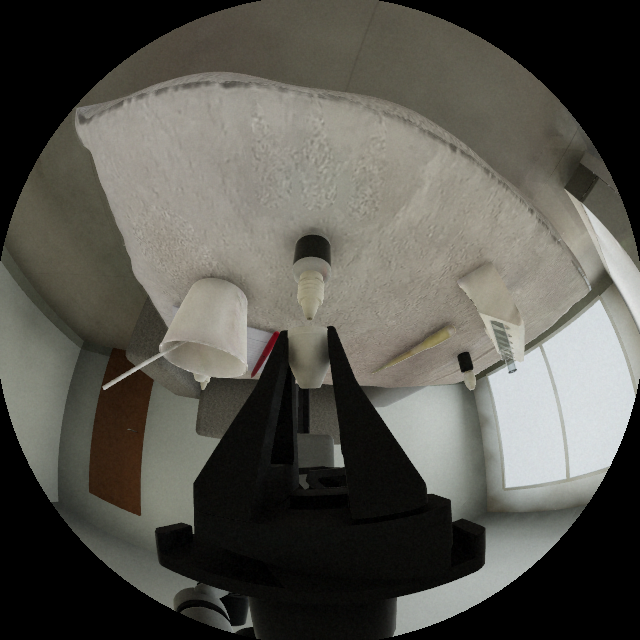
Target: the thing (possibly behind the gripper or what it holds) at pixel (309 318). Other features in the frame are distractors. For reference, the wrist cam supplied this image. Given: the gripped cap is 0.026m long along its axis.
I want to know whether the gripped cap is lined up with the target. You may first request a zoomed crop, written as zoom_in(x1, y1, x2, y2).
zoom_in(280, 290, 390, 400)
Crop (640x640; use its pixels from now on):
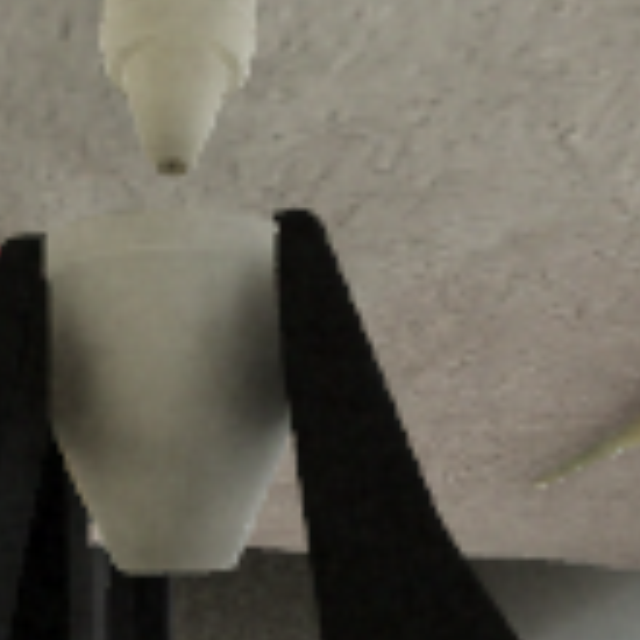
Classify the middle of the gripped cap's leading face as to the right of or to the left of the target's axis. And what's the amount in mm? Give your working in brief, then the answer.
Leading end at (167, 241), target at (172, 167)
Gap along the axis ≈ 7.1 mm
Pushed straight on, it lands at (168, 166)
Its miss has a component of 4.2 px left
Scale that way ≈ 12.23 px/mm
Offset = 4.2 / 12.23 = 0.3 mm
Answer: 0.3 mm left
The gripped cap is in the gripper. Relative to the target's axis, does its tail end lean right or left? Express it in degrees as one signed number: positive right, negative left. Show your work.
Leading end at (167, 241)
20 mm back along its center line: (174, 496)
If it were straight, that would be at (166, 482)
The difference has a component of 8.1 px right
At about 13.58 px/mm, that's 8.1 / 13.58 = 0.6 mm
Its tail end leans asin(0.6 / 20) = 2° that way, so its leading end points left
Answer: 2
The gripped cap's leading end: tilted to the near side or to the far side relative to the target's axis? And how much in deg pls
14 degrees to the near side
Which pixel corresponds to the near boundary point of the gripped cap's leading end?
(168, 205)
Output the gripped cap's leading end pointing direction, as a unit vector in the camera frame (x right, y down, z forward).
[-0.04, -0.95, 0.31]
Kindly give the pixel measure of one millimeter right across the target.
12.2
